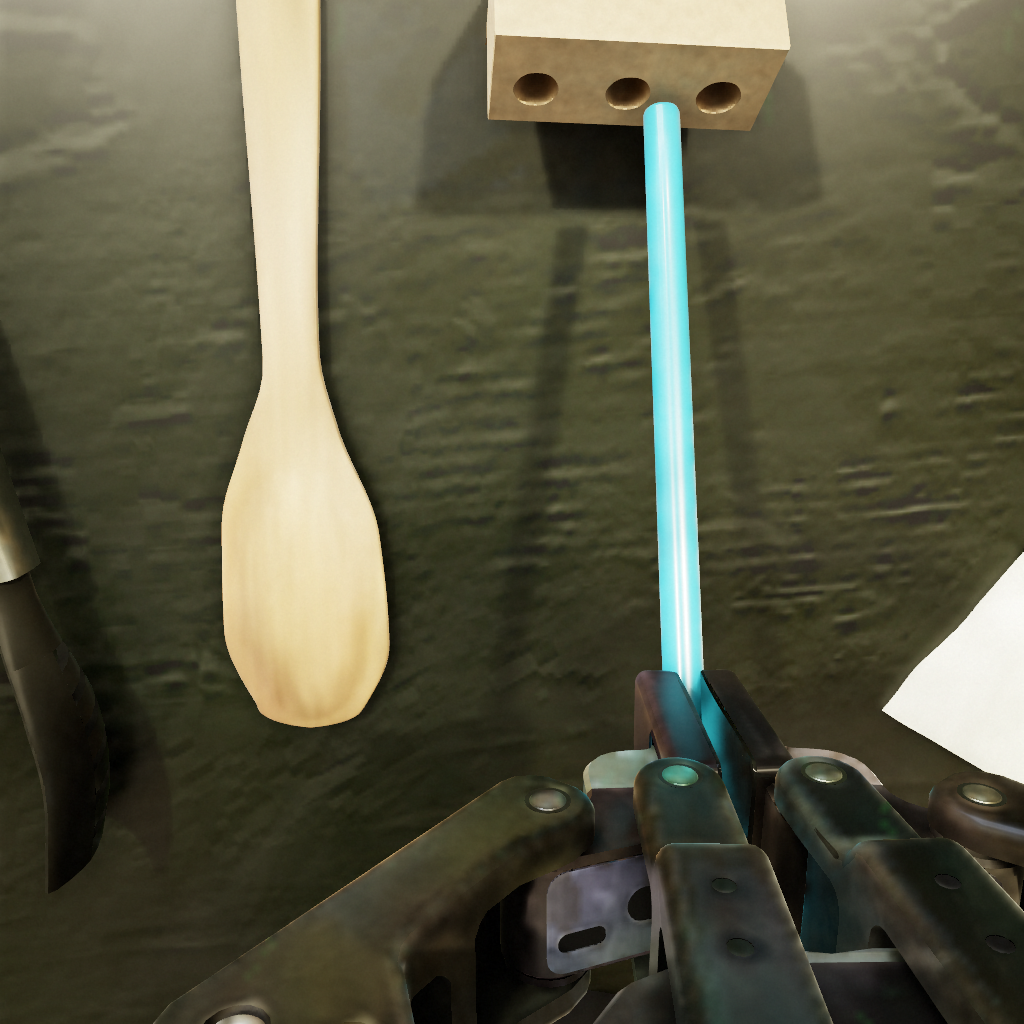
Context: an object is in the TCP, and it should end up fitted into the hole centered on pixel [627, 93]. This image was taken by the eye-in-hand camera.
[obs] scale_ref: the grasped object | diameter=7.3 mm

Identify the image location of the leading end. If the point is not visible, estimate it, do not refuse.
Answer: (661, 110)

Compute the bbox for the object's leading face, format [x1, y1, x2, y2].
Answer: [643, 99, 679, 121]

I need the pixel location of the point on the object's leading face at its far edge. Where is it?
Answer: (661, 121)

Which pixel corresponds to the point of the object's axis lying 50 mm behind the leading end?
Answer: (670, 346)

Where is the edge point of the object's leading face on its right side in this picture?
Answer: (679, 108)

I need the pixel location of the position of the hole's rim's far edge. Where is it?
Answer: (629, 109)

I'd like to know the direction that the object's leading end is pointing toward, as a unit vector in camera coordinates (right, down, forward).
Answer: [-0.01, -0.98, 0.18]

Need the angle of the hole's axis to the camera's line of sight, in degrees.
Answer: 50 deg

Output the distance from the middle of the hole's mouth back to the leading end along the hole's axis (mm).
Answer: 2 mm

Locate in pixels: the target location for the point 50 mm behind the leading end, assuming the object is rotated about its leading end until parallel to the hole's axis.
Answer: (677, 334)

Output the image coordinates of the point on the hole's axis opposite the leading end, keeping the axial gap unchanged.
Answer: (628, 103)

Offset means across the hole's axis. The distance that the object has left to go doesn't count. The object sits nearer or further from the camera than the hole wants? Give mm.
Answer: Further, 3 mm.

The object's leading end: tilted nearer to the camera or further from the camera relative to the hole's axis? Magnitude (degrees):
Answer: nearer, 6 deg

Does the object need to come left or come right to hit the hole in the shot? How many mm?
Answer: Left, 6 mm

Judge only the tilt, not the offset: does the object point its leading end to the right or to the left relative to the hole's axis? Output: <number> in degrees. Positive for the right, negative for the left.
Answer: 2
